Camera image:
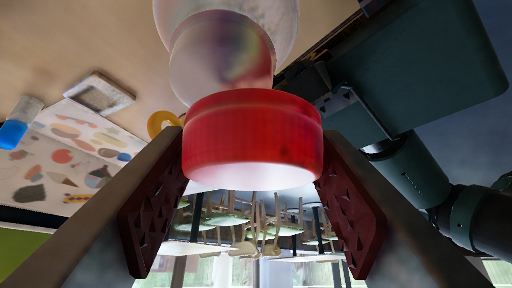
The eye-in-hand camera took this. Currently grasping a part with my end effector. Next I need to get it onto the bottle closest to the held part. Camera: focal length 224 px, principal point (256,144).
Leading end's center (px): (253,126)
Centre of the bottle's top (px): (221,87)
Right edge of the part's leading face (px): (316,129)
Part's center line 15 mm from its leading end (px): (252,172)
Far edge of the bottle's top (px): (222,118)
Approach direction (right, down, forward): [0.00, -0.86, 0.51]
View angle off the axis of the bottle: 46 degrees
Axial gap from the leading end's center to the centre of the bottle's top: 16.5 mm
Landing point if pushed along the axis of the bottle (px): (253,87)
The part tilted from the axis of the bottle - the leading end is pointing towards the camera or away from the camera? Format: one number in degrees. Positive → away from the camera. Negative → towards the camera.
-9
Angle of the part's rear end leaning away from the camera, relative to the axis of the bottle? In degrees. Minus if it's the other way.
9
